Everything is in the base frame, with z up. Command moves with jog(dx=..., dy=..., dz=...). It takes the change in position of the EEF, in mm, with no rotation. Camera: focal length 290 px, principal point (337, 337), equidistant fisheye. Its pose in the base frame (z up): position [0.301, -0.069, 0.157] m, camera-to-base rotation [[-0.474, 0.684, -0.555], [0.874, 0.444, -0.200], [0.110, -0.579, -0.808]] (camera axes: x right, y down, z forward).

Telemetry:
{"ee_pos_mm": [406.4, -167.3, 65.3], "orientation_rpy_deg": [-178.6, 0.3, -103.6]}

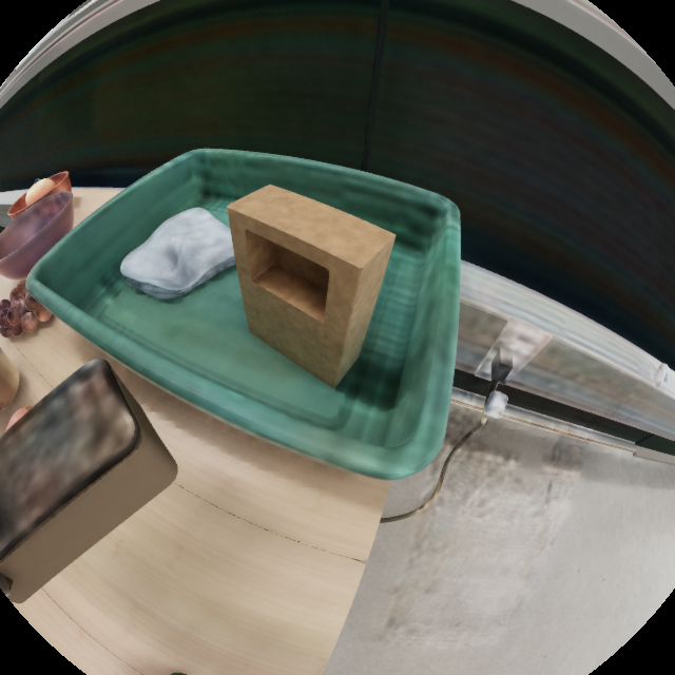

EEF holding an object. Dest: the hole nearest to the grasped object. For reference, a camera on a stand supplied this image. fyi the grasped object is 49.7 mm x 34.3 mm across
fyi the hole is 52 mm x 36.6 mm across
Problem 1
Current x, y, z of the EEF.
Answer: [406.4, -167.3, 65.3]
